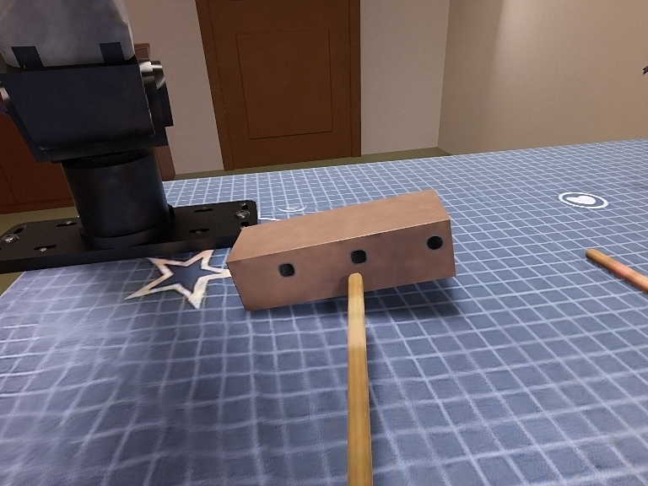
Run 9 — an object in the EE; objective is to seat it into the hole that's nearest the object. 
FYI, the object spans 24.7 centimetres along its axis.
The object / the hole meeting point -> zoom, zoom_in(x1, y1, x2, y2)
zoom_in(290, 220, 390, 320)
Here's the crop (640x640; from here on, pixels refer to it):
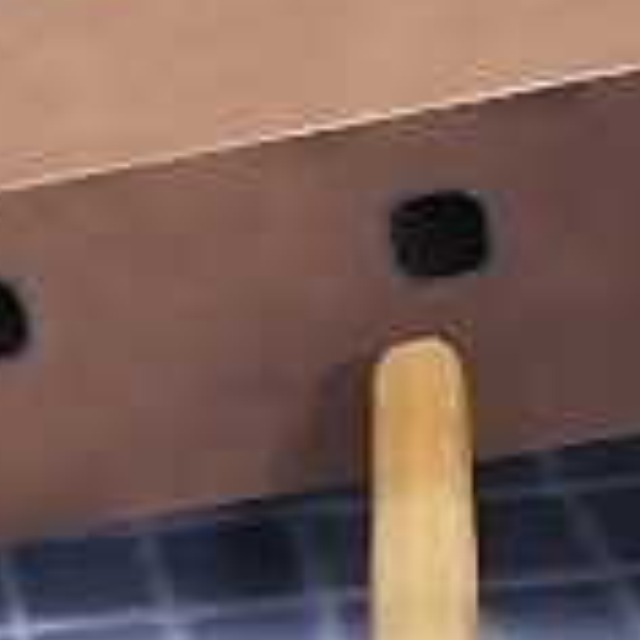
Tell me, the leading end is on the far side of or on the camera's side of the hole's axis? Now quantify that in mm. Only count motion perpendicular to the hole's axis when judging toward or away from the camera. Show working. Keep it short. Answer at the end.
Leading end at (420, 366), hole at (440, 235)
Gap along the axis ≈ 15.7 mm
Pushed straight in, it lands at (416, 264)
Its miss has a component of 27.6 px away from the camera
Scale that way ≈ 10.43 px/mm
Offset = 27.6 / 10.43 = 2.6 mm
=> far side, 2.6 mm
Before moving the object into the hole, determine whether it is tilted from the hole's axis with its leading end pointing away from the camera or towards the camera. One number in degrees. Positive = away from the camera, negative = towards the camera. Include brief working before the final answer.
If it were straight, the object would be seen about 33° from end-on
It's seen about 32° from end-on
Its tail end leans 33 - 32 = 1° towards the camera, so its leading end points away from the camera
=> +1
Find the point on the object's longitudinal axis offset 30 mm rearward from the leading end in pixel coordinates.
(425, 601)
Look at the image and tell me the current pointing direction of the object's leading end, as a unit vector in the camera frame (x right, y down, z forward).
[0.06, -0.45, 0.89]
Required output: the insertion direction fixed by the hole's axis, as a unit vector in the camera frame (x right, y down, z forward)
[0.05, -0.47, 0.88]
